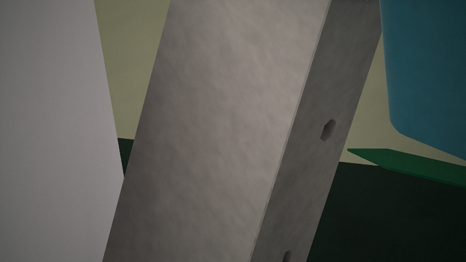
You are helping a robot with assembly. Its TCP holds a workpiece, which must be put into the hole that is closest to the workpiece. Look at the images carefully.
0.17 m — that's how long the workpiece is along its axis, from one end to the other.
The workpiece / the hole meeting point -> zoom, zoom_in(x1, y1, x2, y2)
zoom_in(310, 110, 440, 240)
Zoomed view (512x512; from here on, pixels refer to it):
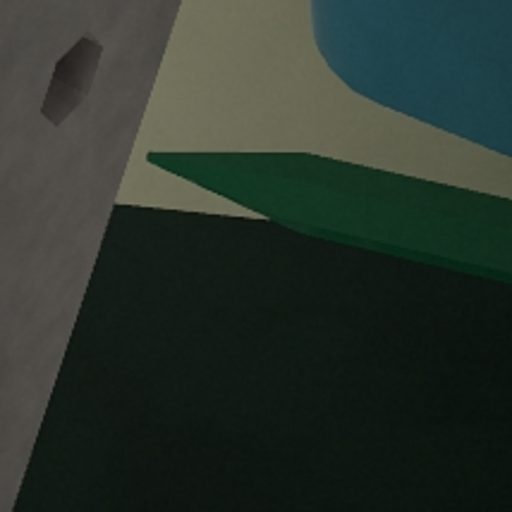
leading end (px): (149, 156)
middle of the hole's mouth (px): (72, 79)
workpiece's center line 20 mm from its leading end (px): (331, 199)
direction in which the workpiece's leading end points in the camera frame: [-0.72, -0.17, 0.67]
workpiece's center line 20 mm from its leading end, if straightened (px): (340, 252)
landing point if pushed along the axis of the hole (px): (60, 112)
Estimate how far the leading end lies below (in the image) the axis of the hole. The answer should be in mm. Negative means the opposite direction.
3.1
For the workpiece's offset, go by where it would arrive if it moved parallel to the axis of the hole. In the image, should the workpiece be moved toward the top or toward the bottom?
Top
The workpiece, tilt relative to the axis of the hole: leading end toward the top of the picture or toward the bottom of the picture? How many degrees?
11° down
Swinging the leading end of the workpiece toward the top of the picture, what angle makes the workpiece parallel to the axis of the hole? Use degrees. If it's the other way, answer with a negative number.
11
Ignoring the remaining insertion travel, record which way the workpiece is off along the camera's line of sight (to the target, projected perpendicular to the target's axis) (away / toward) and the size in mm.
Away, 0.9 mm
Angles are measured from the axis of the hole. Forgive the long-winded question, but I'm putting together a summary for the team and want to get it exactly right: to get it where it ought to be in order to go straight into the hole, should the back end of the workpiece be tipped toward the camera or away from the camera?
Away
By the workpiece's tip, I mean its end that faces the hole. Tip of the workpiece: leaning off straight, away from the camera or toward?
Away
